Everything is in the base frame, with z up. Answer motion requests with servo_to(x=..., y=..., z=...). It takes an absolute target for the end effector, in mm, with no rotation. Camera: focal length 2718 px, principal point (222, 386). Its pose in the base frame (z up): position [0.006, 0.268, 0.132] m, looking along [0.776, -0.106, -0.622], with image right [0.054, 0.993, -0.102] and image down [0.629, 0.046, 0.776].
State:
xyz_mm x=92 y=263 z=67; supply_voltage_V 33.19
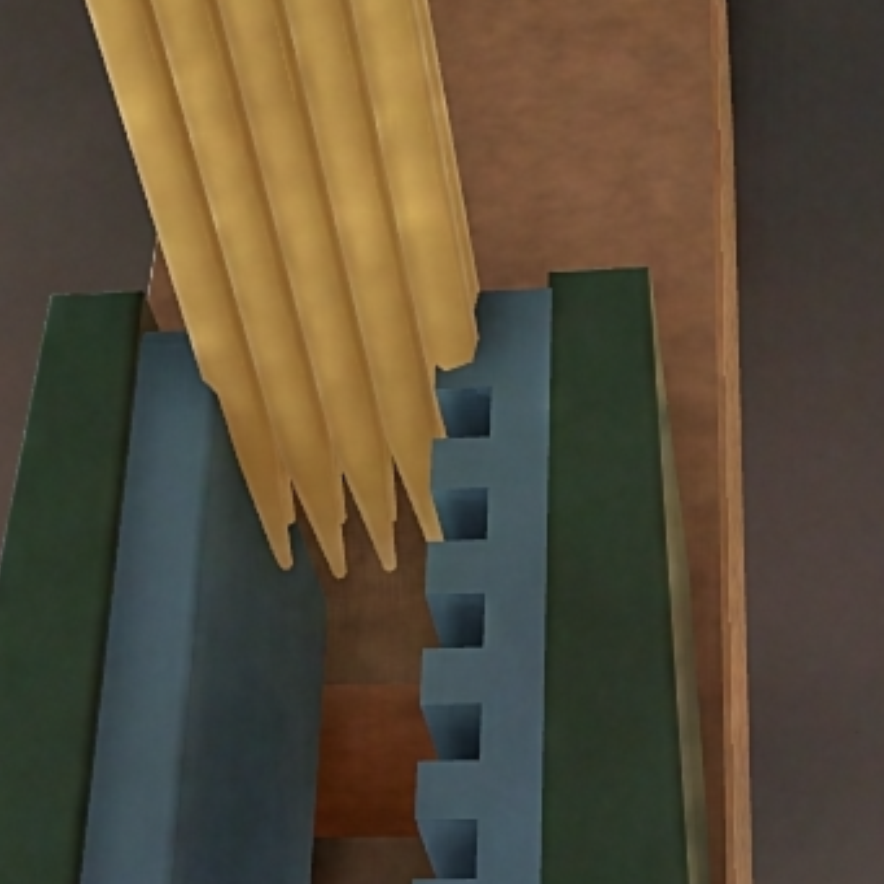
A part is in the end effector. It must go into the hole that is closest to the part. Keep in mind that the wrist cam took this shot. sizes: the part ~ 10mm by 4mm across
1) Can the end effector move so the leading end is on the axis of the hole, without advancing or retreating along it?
servo_to(x=92, y=259, z=68)
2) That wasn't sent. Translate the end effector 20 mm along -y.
servo_to(x=92, y=243, z=67)
